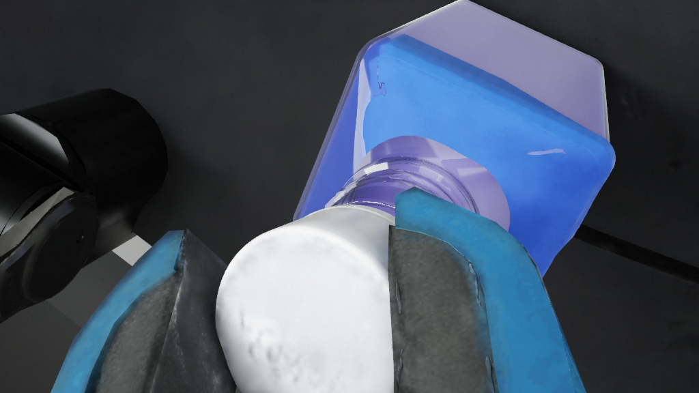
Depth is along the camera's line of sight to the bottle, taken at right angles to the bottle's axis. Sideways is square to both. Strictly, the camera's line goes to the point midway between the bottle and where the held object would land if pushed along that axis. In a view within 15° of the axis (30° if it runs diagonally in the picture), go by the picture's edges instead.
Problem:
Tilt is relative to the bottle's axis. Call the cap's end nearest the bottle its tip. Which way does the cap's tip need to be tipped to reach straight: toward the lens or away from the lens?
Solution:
Toward the lens, by 8.1°.
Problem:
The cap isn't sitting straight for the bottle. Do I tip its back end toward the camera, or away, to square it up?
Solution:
Away
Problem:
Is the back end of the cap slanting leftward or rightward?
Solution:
It slants leftward.
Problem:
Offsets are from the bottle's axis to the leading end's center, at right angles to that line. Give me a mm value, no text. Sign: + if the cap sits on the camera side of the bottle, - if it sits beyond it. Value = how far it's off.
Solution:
-2.8
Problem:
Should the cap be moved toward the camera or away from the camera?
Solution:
toward the camera
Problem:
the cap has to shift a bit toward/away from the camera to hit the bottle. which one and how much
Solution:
toward, 2.8 mm
